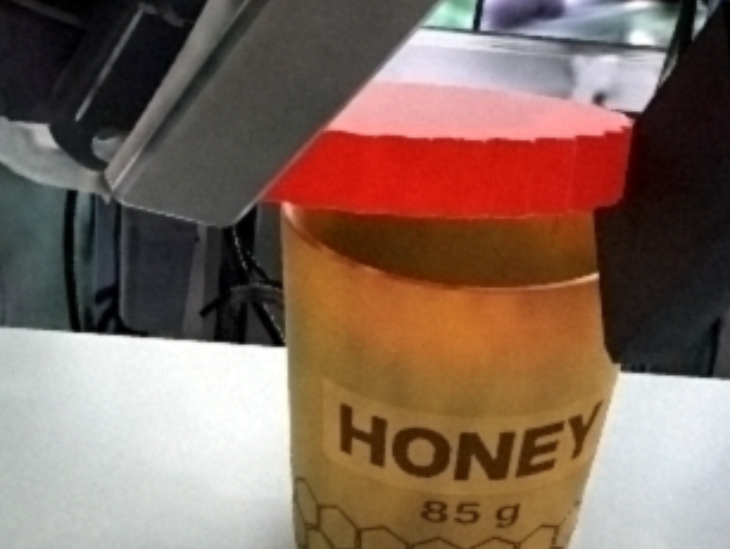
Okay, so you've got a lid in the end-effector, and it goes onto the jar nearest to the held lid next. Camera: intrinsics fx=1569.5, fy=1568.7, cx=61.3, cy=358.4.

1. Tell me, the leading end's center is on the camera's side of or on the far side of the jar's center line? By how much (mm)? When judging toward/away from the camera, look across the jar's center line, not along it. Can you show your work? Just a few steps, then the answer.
Leading end at (389, 174), jar at (465, 203)
Gap along the axis ≈ 10.9 mm
Pushed straight on, it lands at (380, 261)
Its miss has a component of 65.6 px towards the camera
Scale that way ≈ 3.73 px/mm
Offset = 65.6 / 3.73 = 17.6 mm
Answer: 17.6 mm to the camera's side
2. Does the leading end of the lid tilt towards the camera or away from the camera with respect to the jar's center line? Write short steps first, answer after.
If it were straight, the lid would be seen about 66° from end-on
It's seen about 81° from end-on
Its tail end leans 81 - 66 = 15° away from the camera, so its leading end points towards the camera
Answer: Towards
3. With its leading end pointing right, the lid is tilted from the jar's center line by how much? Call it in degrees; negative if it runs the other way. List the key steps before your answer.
Leading end at (389, 174)
10 mm back along its center line: (397, 83)
If it were straight, that would be at (397, 89)
The difference has a component of 1.1 px left
At about 9.41 px/mm, that's 1.1 / 9.41 = 0.1 mm
Its tail end leans asin(0.1 / 10) = 1° that way, so its leading end points right
Answer: 1
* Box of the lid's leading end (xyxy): [162, 139, 627, 220]
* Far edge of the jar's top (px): (470, 131)
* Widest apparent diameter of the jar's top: 382 px
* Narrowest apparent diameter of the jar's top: 158 px
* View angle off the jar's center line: 65 degrees
